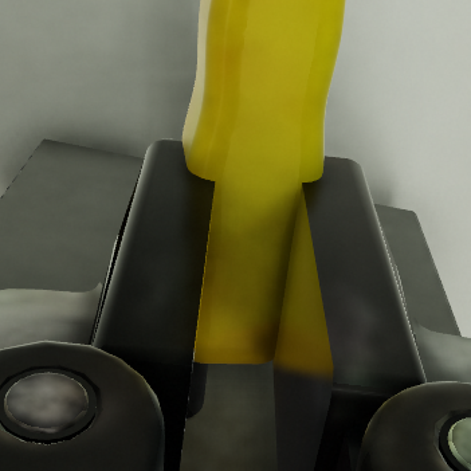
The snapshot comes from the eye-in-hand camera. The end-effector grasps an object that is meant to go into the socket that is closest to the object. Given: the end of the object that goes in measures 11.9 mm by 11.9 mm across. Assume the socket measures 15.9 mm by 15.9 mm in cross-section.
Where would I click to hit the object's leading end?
(225,341)

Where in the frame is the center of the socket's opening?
(137,366)

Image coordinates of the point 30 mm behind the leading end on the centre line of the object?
(261,78)

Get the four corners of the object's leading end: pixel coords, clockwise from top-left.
(173,312), (264,315), (281,373), (180,371)

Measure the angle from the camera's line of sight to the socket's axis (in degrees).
52 degrees

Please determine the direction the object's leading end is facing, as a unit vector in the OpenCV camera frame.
[-0.11, 0.88, 0.47]

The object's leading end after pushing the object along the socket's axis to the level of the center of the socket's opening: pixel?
(216,377)

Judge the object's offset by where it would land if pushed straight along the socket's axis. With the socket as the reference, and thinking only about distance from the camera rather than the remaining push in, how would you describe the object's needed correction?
Closer to the camera

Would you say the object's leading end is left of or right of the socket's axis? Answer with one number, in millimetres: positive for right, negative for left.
9

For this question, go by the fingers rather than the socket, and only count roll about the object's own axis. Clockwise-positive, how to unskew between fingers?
+9°

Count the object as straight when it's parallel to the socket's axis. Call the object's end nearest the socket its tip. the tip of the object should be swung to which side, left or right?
left

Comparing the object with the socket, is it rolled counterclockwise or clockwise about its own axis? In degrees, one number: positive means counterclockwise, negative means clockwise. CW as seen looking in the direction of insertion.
10

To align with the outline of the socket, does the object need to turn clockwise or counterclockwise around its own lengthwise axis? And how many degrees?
Clockwise, 10 degrees

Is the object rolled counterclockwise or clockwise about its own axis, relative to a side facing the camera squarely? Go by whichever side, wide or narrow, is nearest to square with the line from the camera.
Counterclockwise
